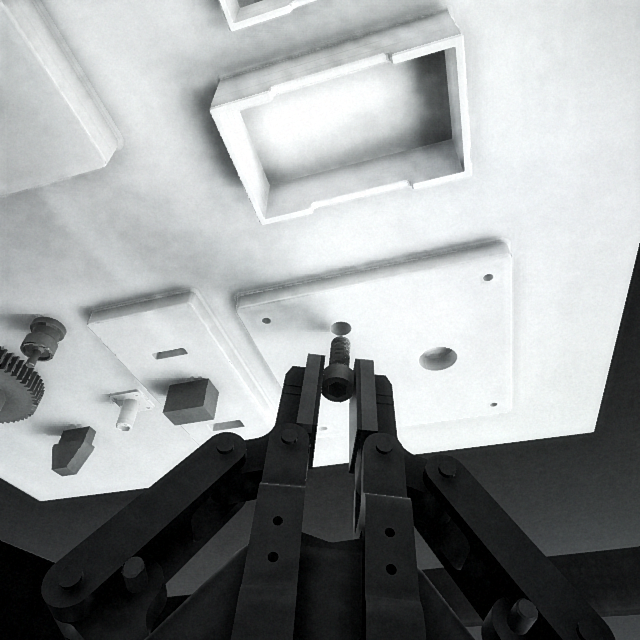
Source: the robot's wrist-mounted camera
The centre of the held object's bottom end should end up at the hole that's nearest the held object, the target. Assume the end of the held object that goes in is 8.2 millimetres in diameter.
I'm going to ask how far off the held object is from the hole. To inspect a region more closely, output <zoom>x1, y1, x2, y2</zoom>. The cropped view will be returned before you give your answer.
<zoom>290, 290, 420, 420</zoom>
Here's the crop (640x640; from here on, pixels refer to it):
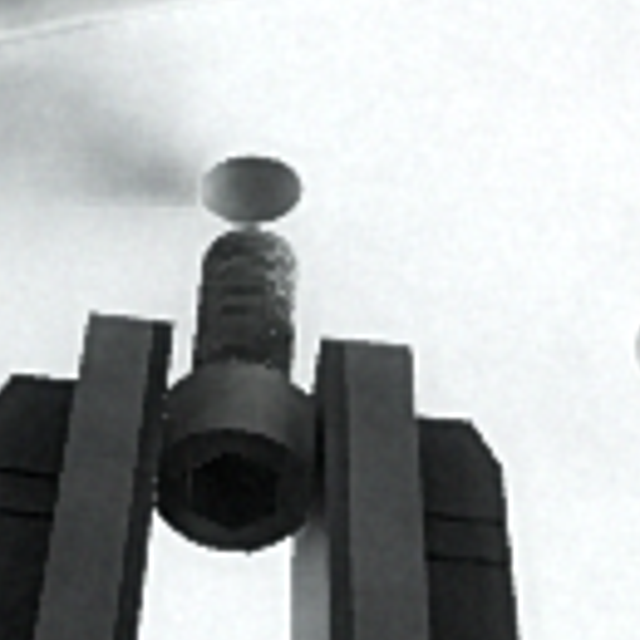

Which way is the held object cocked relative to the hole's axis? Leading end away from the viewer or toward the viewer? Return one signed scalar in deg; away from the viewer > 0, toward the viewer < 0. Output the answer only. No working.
12.6

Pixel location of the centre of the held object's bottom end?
(250,265)

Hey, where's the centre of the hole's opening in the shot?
(250,191)

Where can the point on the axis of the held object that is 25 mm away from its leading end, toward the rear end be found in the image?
(234,464)

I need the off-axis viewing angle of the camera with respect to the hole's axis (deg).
48.0 degrees

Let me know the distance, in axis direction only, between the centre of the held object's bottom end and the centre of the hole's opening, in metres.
0.008 m

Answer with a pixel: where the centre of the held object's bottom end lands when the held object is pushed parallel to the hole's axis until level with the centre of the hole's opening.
(248,192)

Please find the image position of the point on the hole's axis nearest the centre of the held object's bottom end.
(252,264)
